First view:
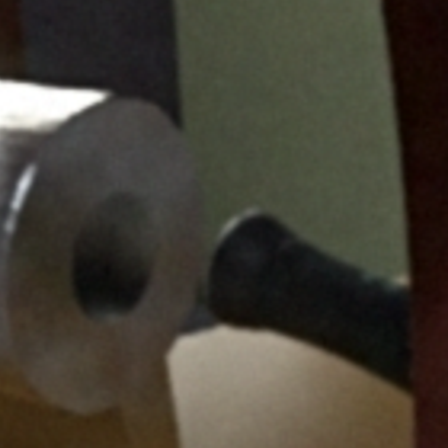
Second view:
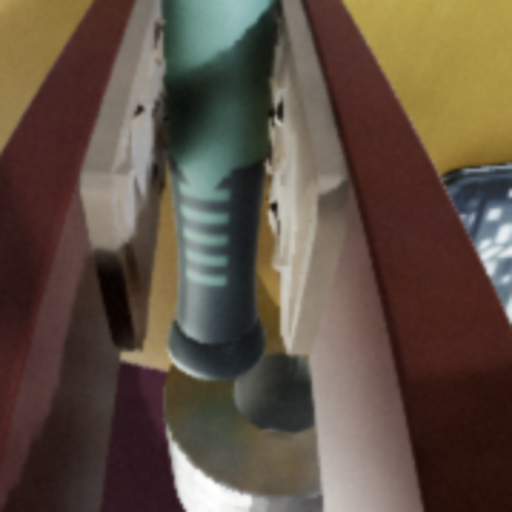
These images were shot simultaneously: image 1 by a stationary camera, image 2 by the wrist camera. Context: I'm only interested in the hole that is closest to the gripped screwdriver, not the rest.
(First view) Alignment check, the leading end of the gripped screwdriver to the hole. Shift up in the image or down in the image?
Down
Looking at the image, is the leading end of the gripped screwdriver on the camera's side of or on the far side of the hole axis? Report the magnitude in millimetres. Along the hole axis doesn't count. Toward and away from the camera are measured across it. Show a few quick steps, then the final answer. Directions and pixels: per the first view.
The first view: leading end at (228, 261), hole at (115, 258)
The second view: leading end at (216, 354), hole at (284, 391)
Let g be the gap along the axis, d the offset away from the first view's camera, and s the offset downward in the first view
s ≈ -2.6 mm
In the first view it looks 14.0 mm out along the axis: 0.79 g + 0.61 d + 0.01 s = 14.0
In the second view it looks -11.1 mm across the axis (right is positive): -0.98 d + 0.18 s = -11.1
Solving: g = 9.4 mm, d = 10.8 mm
So: Far side, 10.8 mm
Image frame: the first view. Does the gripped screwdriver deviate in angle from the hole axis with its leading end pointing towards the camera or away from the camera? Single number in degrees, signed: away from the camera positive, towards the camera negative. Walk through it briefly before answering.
Leading end at (228, 261)
20 mm back along its center line: (364, 319)
If it were straight, that would be at (367, 293)
The difference has a component of 4.0 px away from the camera
At about 3.56 px/mm, that's 4.0 / 3.56 = 1.1 mm
Its tail end leans asin(1.1 / 20) = 3° that way, so its leading end points towards the camera
So: -3
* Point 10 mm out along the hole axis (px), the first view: (180, 273)
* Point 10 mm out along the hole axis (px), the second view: (289, 359)
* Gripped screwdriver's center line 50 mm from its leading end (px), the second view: (219, 37)
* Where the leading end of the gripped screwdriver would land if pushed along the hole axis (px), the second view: (216, 384)
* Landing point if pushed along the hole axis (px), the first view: (168, 248)
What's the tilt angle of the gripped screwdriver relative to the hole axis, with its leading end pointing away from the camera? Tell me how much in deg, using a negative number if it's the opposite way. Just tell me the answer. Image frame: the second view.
-9
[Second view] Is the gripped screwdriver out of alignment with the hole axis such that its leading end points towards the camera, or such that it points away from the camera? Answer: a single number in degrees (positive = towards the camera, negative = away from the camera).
9
